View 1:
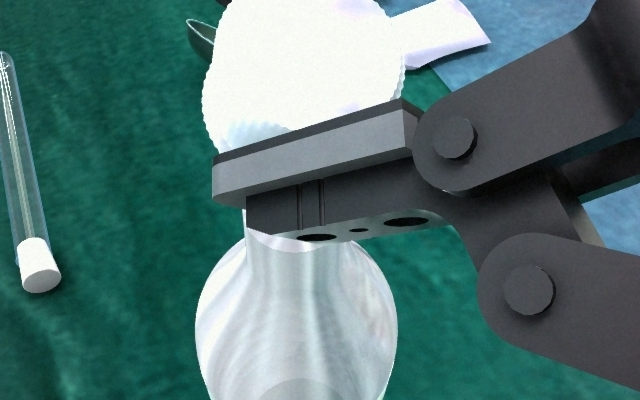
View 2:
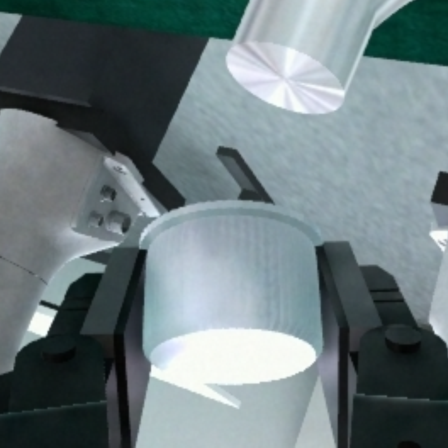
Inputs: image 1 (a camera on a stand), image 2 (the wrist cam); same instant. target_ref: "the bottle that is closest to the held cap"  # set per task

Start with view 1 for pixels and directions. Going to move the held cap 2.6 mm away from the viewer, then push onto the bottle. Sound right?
Not yet. Tilt the held cap's rear end 10° to the left and 22° away from the viewer, pivoting on its leading end. Then make that move, and slide it straight on.
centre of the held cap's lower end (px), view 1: (292, 106)
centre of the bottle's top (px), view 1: (295, 207)
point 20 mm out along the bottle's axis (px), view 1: (293, 153)
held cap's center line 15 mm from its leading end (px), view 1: (306, 70)
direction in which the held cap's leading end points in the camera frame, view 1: [-0.21, 0.26, 0.94]
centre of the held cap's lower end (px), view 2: (231, 245)
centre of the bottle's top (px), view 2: (284, 80)
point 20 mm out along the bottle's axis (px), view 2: (249, 164)
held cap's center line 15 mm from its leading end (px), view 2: (232, 320)
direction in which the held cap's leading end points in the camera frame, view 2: [-0.01, -0.83, 0.56]
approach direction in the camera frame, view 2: [0.36, -0.86, 0.37]
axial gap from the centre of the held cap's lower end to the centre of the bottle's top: 36.8 mm
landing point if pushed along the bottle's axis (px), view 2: (296, 84)
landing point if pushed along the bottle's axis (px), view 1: (296, 216)
